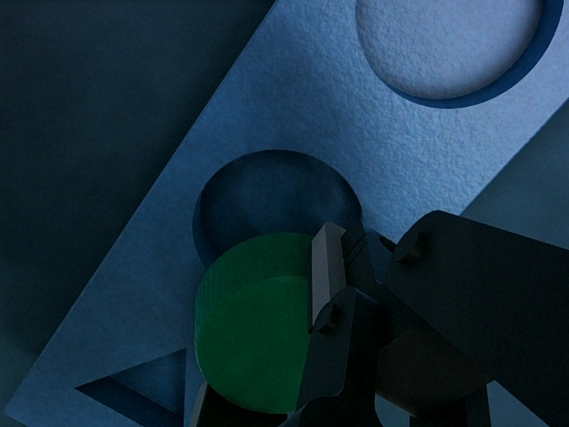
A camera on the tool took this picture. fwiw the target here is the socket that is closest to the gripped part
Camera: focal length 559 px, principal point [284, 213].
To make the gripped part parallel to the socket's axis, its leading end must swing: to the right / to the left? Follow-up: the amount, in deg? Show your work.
Leading end at [280, 304]
10 mm back along its center line: [285, 330]
If it were straight, that would be at [278, 327]
The difference has a component of 6.7 px to the right
At about 4.29 px/mm, that's 6.7 / 4.29 = 1.6 mm
Its back end leans asin(1.6 / 10) = 9° that way, so its leading end points to the left
Final answer: right, 9 degrees

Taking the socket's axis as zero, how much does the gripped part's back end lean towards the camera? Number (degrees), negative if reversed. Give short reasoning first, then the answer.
If it were straight, the gripped part would be seen about 33° from end-on
It's seen about 38° from end-on
Its back end leans 38 - 33 = 5° further from the camera, so its leading end points nearer to the camera
Final answer: -5

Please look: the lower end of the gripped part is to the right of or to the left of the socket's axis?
right

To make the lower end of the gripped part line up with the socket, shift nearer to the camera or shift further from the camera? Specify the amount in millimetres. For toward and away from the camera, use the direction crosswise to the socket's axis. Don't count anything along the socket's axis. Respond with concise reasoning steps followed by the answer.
Leading end at [280, 304], socket at [278, 232]
Gap along the axis ≈ 6.1 mm
Pushed straight in, it lands at [282, 291]
Its miss has a component of 58.3 px further from the camera
Scale that way ≈ 3.49 px/mm
Offset = 58.3 / 3.49 = 16.7 mm
Final answer: nearer, 16.7 mm

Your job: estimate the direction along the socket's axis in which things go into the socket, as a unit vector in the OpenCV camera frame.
[0.04, -0.39, 0.92]

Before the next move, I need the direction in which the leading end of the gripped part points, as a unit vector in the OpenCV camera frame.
[-0.11, -0.47, 0.88]

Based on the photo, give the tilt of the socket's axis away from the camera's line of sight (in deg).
25 degrees

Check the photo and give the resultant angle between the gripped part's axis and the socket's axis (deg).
10 degrees
